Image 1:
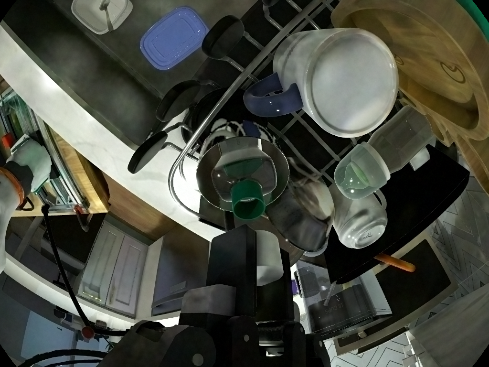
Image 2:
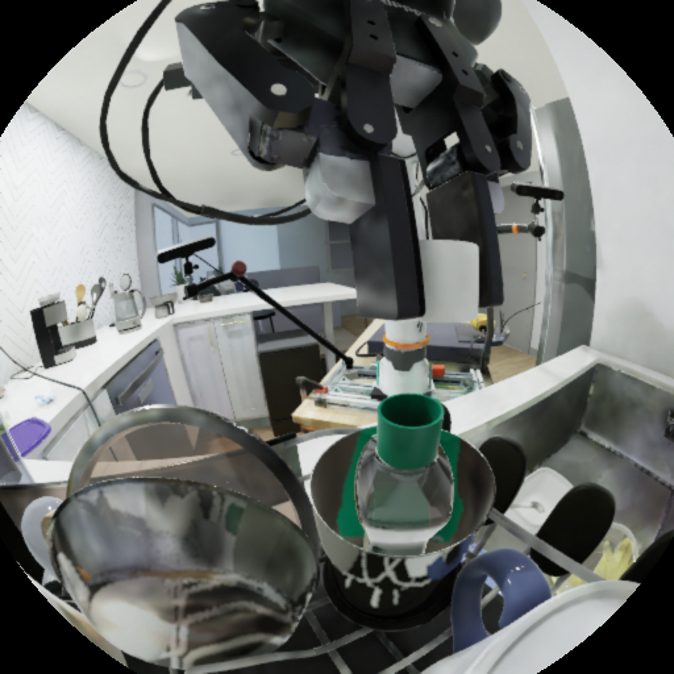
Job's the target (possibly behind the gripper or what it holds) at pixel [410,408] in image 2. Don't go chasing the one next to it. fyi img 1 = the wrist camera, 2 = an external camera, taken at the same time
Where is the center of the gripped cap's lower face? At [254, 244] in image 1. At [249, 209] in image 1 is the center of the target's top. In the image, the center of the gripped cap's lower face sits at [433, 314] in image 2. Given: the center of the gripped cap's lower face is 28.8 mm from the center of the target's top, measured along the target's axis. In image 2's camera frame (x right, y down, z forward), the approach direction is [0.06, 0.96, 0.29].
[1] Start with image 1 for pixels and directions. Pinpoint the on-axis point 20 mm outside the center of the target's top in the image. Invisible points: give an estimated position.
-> [252, 235]
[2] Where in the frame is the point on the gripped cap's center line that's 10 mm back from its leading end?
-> [256, 261]
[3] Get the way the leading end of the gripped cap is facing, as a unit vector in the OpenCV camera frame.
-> [-0.04, -0.63, 0.78]
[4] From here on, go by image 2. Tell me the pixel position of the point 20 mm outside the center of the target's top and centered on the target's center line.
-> [413, 345]
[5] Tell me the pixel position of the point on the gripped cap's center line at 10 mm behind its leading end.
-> [433, 275]
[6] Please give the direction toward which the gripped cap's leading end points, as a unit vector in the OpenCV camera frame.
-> [0.04, 0.97, 0.25]
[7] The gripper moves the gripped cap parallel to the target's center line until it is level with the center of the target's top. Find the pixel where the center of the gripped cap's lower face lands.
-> [427, 409]
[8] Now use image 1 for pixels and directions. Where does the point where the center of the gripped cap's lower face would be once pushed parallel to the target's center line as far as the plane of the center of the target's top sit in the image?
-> [248, 203]
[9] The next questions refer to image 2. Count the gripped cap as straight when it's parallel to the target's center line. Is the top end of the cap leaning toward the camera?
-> No
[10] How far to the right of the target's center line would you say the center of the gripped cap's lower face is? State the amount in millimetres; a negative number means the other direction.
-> 5.1
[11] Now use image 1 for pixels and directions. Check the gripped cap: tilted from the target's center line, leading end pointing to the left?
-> No
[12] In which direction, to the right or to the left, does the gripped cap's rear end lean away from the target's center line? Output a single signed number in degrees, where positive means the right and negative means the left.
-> -2.5
